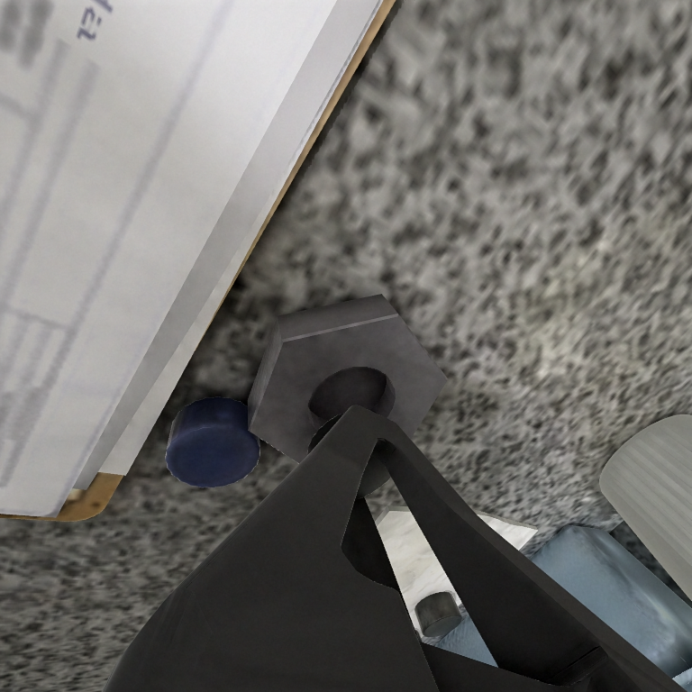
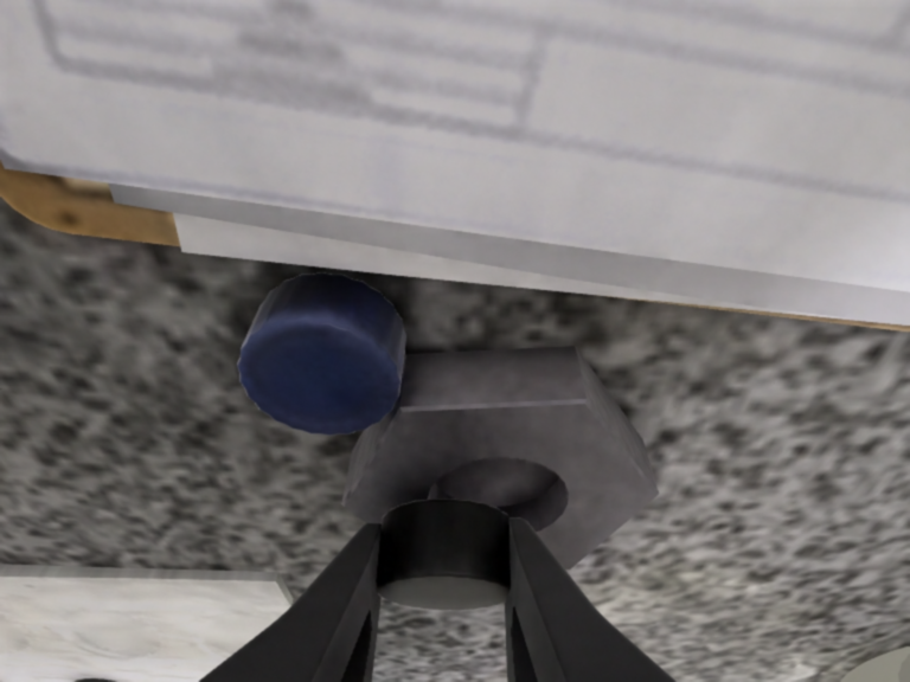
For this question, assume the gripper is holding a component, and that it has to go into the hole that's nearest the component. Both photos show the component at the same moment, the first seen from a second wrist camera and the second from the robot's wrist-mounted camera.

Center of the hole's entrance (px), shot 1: (352, 405)
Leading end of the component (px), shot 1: (345, 438)
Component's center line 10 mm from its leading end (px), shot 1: (360, 465)
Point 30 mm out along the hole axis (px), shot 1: (386, 491)
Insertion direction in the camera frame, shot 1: [-0.24, -0.51, 0.83]
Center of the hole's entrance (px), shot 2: (497, 501)
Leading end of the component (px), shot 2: (447, 521)
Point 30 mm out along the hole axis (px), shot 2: (505, 669)
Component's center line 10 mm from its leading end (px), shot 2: (445, 577)
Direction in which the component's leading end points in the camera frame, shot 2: [0.02, -0.80, 0.60]
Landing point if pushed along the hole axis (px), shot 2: (447, 505)
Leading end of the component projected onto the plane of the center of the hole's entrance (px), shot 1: (342, 429)

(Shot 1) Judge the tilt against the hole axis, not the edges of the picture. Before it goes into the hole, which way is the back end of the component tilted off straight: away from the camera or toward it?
The back end is tilted 9° away from the camera.

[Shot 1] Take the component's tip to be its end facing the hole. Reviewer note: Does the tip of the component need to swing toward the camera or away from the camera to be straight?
The tip needs to swing 9° away from the camera.

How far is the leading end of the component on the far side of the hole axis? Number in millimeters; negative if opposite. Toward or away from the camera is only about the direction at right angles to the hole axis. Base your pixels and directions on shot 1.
8.2

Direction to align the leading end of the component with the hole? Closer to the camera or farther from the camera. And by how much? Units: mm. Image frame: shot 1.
Closer, 8.2 mm

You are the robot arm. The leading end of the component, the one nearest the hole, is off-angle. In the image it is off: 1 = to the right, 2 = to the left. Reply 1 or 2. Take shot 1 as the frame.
2
